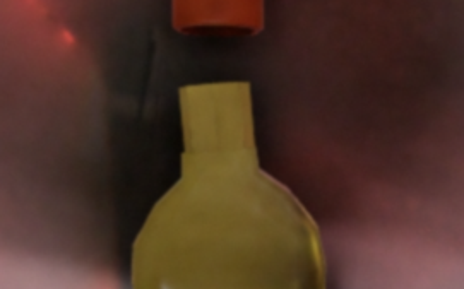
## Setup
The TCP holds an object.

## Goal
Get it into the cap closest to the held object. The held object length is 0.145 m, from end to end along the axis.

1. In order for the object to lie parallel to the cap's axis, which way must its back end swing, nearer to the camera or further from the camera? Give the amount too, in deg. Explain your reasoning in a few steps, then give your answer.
Leading end at (214, 85)
30 mm back along its center line: (225, 216)
If it were straight, that would be at (213, 216)
The difference has a component of 0.3 px nearer to the camera
At about 0.83 px/mm, that's 0.3 / 0.83 = 0.4 mm
Its back end leans asin(0.4 / 30) = 1° that way, so its leading end points further from the camera
Answer: further, 1 deg
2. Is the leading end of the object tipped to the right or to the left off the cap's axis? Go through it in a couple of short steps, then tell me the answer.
Leading end at (214, 85)
30 mm back along its center line: (225, 216)
If it were straight, that would be at (213, 216)
The difference has a component of 12.1 px to the right
At about 4.36 px/mm, that's 12.1 / 4.36 = 2.8 mm
Its back end leans asin(2.8 / 30) = 5° that way, so its leading end points to the left
Answer: left
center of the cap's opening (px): (218, 31)
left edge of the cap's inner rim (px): (179, 30)
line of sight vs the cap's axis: 82 deg
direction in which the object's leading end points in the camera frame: [-0.08, -0.99, -0.07]
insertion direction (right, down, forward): [0.01, -1.00, -0.07]
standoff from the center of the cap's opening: 12.3 mm
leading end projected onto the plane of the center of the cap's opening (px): (214, 30)
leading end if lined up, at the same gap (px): (218, 85)
